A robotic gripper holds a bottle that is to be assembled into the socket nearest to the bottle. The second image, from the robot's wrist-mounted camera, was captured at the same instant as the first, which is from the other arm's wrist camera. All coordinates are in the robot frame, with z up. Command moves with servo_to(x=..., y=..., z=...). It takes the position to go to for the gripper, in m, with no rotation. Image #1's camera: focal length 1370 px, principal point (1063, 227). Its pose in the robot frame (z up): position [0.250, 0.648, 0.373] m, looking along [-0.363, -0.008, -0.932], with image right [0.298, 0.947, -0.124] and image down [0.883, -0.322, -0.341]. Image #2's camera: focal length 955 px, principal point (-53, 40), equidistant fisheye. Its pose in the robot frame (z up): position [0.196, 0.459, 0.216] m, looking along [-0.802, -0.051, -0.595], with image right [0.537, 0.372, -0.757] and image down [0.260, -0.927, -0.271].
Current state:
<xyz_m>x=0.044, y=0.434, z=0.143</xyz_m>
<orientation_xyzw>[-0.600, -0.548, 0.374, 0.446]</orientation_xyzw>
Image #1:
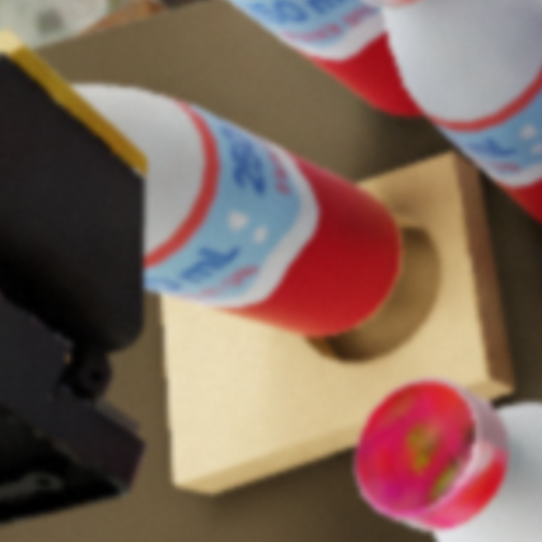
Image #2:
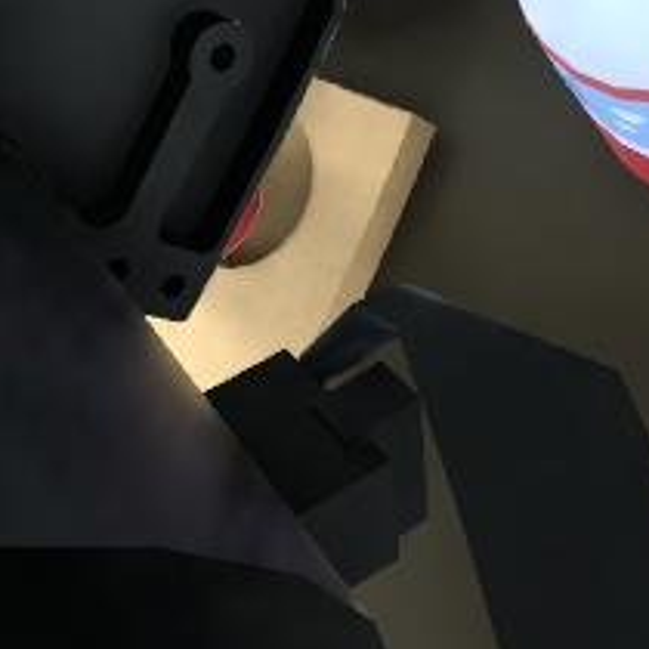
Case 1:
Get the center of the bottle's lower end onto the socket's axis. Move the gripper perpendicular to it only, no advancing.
servo_to(x=0.052, y=0.440, z=0.143)
